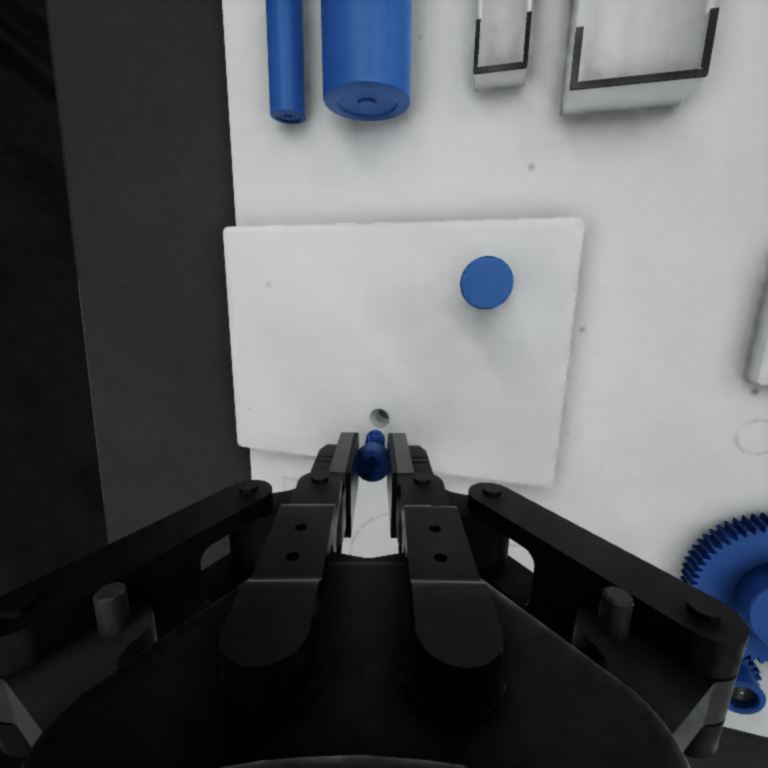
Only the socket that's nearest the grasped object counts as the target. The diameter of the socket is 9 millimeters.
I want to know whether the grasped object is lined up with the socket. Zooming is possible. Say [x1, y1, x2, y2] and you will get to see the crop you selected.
[310, 390, 410, 490]
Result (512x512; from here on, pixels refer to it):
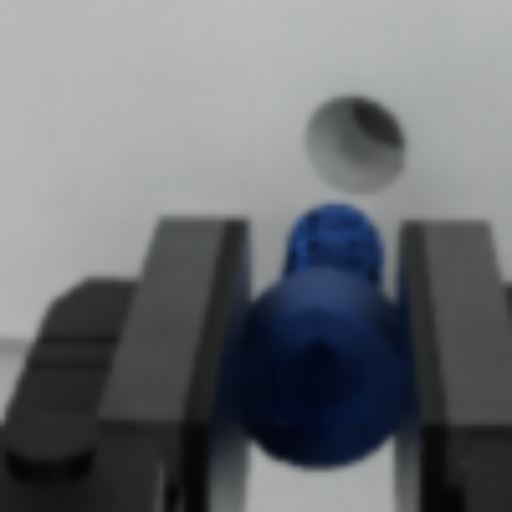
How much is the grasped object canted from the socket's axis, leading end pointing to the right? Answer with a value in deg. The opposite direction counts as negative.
-14.2
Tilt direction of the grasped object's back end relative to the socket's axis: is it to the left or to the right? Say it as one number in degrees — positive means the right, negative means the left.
14.2
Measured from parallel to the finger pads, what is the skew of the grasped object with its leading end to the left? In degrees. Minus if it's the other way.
-1.9
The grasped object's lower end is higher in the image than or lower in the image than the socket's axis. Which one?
Lower
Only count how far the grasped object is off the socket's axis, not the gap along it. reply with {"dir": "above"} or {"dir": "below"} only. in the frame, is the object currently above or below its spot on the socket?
{"dir": "below"}
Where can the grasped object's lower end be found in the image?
(335, 248)
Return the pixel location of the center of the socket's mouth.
(354, 146)
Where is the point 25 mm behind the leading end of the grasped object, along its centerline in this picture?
(320, 372)
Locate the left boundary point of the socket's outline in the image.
(304, 142)
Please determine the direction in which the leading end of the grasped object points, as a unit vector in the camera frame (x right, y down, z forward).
[0.02, -0.23, 0.97]
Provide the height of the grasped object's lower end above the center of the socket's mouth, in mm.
8.9 mm
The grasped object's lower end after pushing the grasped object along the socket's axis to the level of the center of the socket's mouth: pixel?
(364, 214)
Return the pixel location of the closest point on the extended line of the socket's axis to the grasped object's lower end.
(324, 177)
